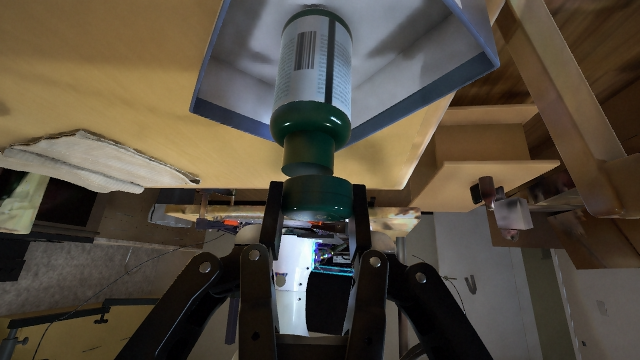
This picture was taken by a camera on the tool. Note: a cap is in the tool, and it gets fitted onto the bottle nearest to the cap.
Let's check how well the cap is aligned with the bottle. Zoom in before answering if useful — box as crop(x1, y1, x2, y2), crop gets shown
crop(230, 100, 380, 250)
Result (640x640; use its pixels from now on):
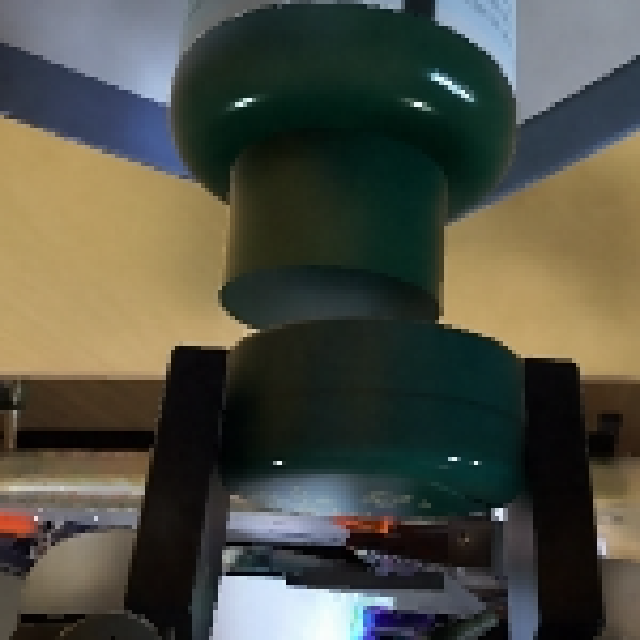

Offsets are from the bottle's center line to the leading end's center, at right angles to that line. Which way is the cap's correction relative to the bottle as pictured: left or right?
Left

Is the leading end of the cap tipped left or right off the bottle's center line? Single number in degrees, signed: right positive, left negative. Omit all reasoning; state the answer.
-1

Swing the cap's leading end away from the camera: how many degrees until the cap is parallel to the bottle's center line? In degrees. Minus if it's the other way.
1

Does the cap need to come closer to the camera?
No.
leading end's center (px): (375, 364)
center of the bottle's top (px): (330, 308)
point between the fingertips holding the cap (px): (373, 394)
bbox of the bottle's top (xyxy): [219, 264, 442, 344]
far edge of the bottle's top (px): (330, 344)
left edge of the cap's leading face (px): (227, 357)
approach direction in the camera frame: [0.05, -0.94, 0.32]
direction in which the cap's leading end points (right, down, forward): [0.03, -0.95, 0.31]

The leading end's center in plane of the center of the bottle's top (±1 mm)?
no
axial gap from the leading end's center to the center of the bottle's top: 8.6 mm
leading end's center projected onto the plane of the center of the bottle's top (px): (379, 304)
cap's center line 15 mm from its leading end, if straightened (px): (369, 474)
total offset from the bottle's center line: 7.4 mm
